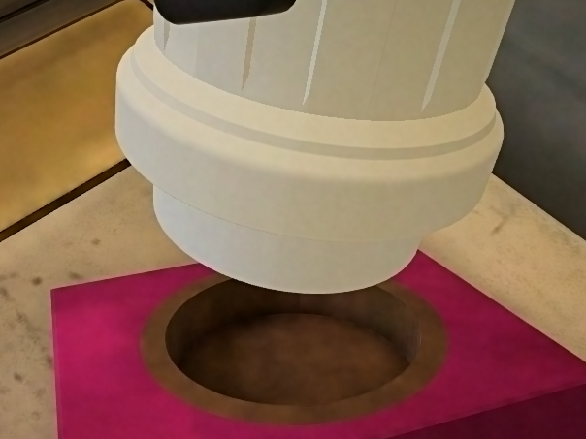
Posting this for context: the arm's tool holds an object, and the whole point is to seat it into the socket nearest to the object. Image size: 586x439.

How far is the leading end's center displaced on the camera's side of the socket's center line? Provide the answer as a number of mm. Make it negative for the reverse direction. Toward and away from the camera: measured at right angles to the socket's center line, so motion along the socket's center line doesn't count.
+0.2
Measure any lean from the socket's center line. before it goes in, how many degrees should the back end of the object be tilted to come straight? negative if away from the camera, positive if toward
-12°
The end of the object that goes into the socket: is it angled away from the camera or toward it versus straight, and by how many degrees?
Away from the camera, 12°
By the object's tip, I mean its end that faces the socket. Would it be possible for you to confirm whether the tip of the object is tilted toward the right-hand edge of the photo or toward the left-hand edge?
It is tilted toward the left-hand edge.
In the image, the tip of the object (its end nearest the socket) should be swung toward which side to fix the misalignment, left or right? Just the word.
right
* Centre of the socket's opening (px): [290, 325]
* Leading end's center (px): [287, 207]
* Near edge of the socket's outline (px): [292, 405]
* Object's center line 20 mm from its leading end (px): [303, 122]
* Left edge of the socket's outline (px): [166, 326]
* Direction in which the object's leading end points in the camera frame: [-0.12, 0.77, 0.62]
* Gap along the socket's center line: 30.0 mm
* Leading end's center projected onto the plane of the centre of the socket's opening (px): [289, 325]
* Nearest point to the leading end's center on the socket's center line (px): [288, 207]
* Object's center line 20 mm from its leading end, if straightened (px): [285, 114]
